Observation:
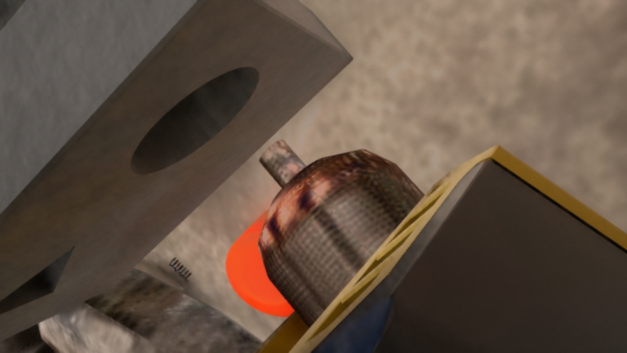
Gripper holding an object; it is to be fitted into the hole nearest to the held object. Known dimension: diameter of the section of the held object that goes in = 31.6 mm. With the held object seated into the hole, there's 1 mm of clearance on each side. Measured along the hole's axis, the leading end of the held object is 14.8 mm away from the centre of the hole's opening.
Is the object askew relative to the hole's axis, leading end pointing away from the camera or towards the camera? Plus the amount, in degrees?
6 degrees away
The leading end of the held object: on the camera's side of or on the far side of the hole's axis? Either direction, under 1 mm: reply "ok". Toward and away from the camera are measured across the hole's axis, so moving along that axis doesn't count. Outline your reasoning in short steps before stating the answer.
Leading end at (271, 151), hole at (197, 122)
Gap along the axis ≈ 14.8 mm
Pushed straight in, it lands at (226, 98)
Its miss has a component of 0.1 px towards the camera
Scale that way ≈ 1.41 px/mm
Offset = 0.1 / 1.41 = 0.1 mm
So: ok
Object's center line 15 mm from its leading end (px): (317, 204)
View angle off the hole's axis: 73 degrees
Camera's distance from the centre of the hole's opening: 12.1 cm
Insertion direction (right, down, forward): [-0.65, -0.76, 0.09]
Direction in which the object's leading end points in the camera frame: [-0.64, -0.74, 0.20]
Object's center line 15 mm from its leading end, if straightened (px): (317, 205)
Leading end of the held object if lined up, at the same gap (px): (242, 175)
